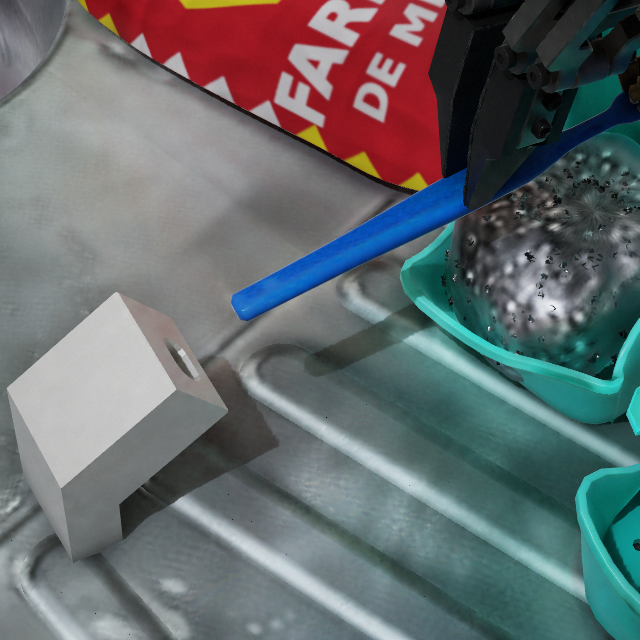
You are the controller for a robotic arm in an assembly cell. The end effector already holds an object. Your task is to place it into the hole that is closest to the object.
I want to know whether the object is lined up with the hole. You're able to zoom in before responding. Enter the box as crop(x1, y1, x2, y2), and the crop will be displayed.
crop(130, 230, 360, 460)
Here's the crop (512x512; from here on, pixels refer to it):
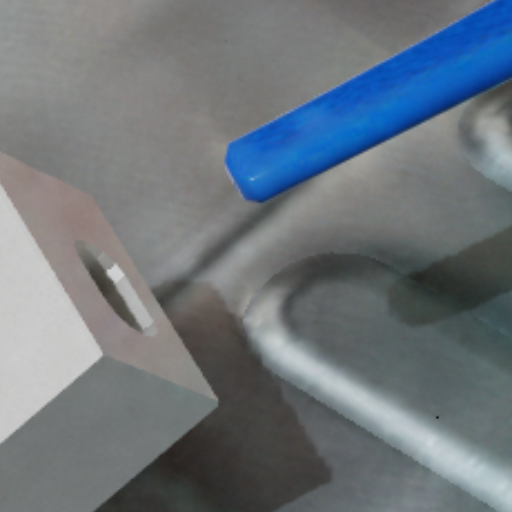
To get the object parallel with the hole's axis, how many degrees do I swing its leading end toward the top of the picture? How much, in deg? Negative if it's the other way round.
-13
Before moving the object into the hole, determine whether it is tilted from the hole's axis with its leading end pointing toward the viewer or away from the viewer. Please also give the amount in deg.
Toward, 23 degrees
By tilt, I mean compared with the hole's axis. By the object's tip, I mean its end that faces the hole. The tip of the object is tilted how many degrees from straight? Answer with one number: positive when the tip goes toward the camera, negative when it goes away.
+23°
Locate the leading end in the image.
[234, 179]
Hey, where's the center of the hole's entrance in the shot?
[115, 288]
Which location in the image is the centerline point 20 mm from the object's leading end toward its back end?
[372, 106]
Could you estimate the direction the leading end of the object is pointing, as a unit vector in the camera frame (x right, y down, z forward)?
[-0.86, 0.46, -0.20]
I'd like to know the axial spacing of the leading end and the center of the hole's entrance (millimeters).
21 mm
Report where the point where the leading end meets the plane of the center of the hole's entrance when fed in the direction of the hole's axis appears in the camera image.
[111, 285]
